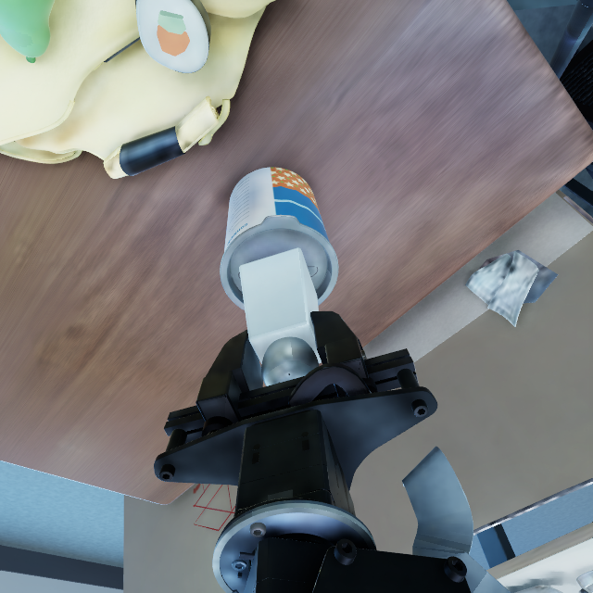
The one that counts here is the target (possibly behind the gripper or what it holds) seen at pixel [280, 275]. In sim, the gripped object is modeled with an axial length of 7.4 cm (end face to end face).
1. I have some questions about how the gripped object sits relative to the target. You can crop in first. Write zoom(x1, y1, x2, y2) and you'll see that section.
zoom(130, 150, 410, 430)
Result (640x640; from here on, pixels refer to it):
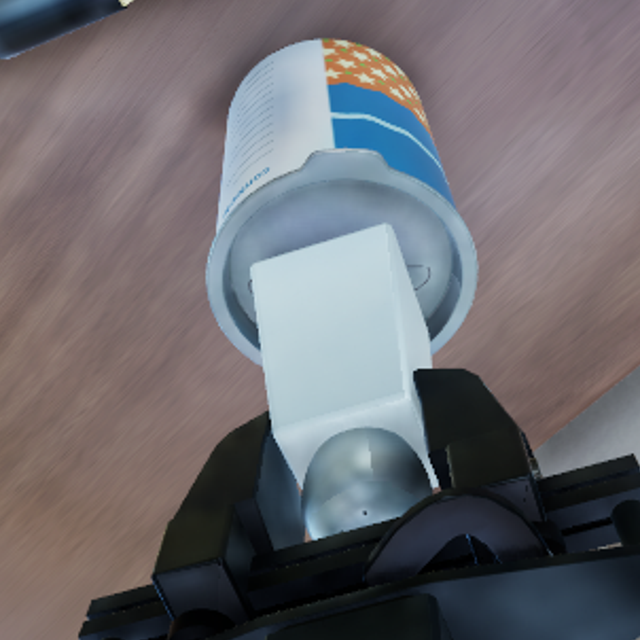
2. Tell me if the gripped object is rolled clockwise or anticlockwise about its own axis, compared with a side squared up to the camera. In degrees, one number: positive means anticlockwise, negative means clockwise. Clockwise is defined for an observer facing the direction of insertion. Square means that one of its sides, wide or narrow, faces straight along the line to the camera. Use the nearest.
+12
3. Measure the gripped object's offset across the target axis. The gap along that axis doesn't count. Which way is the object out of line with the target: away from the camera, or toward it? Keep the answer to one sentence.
It is out of line away from the camera.
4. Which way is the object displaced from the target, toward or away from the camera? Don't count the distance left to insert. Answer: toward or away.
away
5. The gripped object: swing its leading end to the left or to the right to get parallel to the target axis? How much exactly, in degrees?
1° right
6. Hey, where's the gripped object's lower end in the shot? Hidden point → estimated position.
(342, 299)
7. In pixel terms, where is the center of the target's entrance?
(343, 285)
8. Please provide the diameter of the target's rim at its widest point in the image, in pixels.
238
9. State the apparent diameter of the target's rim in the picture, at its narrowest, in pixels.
193
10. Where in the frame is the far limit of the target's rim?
(351, 375)
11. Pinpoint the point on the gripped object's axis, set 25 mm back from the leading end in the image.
(350, 365)
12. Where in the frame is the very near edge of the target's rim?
(334, 180)
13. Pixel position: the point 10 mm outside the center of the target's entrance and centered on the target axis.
(346, 310)
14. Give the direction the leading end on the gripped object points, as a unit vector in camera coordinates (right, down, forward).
[-0.10, -0.62, 0.78]
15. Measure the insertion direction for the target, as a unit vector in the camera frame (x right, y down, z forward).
[-0.08, -0.62, 0.78]
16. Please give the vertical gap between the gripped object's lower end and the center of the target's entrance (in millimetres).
2.1
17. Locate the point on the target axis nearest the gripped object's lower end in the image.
(344, 290)
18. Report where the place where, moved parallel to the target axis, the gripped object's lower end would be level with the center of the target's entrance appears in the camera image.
(342, 294)
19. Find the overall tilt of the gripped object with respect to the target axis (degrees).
1
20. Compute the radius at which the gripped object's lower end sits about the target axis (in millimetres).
2.7
